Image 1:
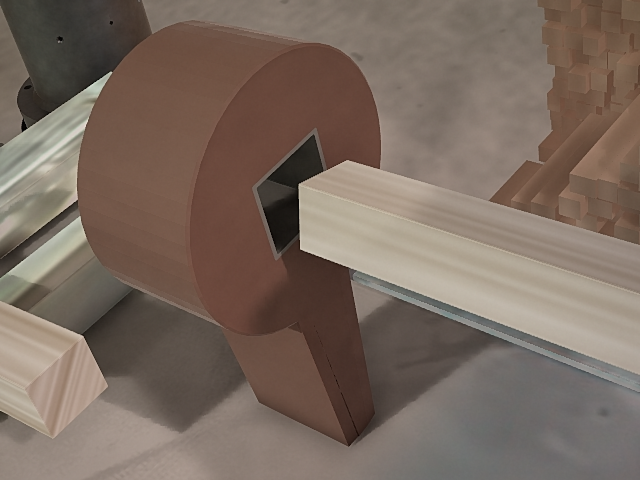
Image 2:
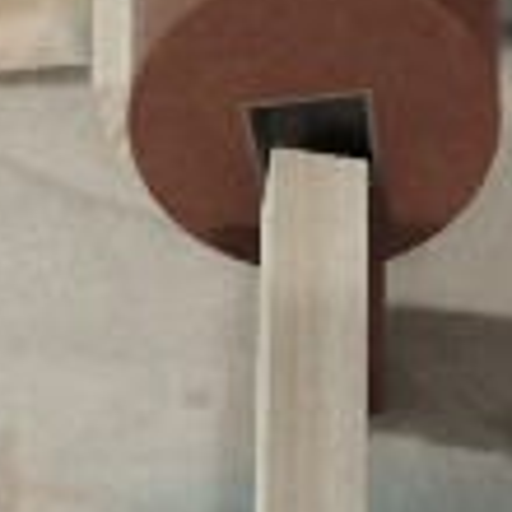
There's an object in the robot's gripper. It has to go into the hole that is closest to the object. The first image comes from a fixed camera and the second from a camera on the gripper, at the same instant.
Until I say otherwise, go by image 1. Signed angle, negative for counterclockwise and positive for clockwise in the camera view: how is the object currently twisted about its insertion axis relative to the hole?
17.8°

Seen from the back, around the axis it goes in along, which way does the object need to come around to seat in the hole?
Counterclockwise
